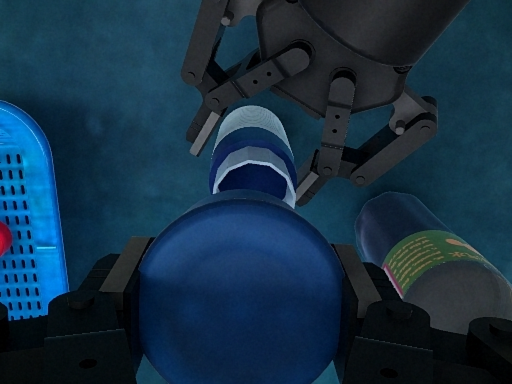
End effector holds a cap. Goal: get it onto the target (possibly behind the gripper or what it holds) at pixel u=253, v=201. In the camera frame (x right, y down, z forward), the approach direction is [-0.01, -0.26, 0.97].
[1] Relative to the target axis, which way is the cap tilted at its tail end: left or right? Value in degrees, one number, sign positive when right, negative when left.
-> 1

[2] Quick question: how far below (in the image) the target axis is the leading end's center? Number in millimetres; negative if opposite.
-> -10

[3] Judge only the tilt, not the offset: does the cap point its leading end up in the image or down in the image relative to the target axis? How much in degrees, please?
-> Down, 7°

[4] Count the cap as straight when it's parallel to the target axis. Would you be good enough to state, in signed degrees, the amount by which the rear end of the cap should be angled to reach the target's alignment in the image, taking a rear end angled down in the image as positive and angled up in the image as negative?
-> +7°
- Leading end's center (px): [241, 266]
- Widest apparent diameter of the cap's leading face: 157 px
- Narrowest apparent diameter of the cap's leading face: 152 px
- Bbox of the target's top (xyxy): [211, 159, 296, 241]
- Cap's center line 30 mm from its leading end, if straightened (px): [239, 315]
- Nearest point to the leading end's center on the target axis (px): [256, 298]
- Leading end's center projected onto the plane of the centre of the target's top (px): [244, 180]
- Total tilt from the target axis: 7°
